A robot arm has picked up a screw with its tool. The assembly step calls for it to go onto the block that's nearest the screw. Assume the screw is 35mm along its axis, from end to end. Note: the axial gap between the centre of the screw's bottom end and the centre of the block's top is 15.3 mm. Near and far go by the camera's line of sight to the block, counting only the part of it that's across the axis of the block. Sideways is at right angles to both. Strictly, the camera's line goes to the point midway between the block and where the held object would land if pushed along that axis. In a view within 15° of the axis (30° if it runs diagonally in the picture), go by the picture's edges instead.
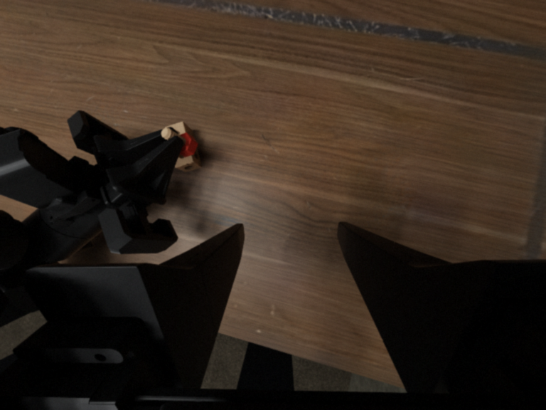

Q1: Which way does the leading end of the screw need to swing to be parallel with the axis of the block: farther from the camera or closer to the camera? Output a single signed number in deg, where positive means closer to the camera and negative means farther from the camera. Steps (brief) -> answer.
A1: If it were straight, the screw would be seen about 33° from end-on
It's seen about 51° from end-on
Its rear end leans 51 - 33 = 18° farther from the camera, so its leading end points closer to the camera
So: -18
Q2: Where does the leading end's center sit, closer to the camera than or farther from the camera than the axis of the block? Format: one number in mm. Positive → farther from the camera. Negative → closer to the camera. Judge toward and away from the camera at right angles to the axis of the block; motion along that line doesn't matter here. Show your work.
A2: Leading end at [189, 147], block at [178, 144]
Gap along the axis ≈ 15.3 mm
Pushed straight on, it lands at [195, 151]
Its miss has a component of 17.6 px closer to the camera
Scale that way ≈ 0.71 px/mm
Offset = 17.6 / 0.71 = 24.8 mm
So: -24.8
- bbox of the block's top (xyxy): [164, 120, 193, 168]
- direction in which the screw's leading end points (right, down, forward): [0.33, 0.16, 0.93]
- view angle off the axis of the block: 36 degrees
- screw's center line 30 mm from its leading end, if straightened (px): [175, 137]
